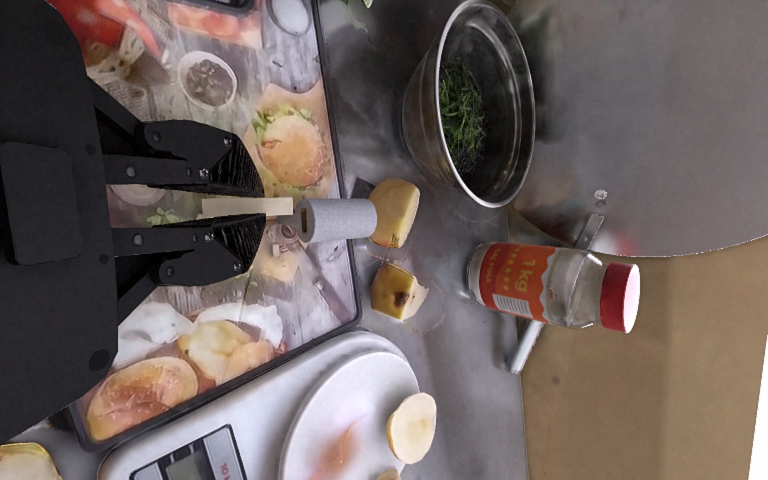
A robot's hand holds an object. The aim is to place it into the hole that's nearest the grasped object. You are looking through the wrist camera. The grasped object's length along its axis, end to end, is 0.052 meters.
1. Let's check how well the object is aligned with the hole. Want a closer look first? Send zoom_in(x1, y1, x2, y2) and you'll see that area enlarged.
zoom_in(230, 140, 340, 250)
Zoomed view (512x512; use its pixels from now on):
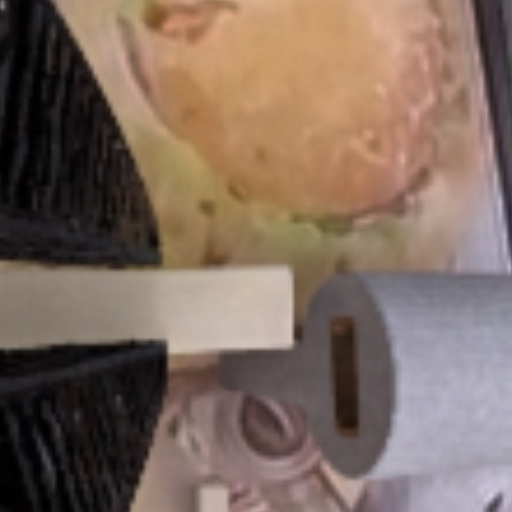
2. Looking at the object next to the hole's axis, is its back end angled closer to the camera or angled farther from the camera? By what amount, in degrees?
17 deg farther
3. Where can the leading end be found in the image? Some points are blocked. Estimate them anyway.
[293, 306]
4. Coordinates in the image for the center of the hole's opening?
[344, 376]
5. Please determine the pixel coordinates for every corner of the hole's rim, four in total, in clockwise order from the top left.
[331, 325], [353, 325], [358, 429], [336, 426]
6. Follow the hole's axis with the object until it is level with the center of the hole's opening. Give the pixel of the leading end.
[333, 306]
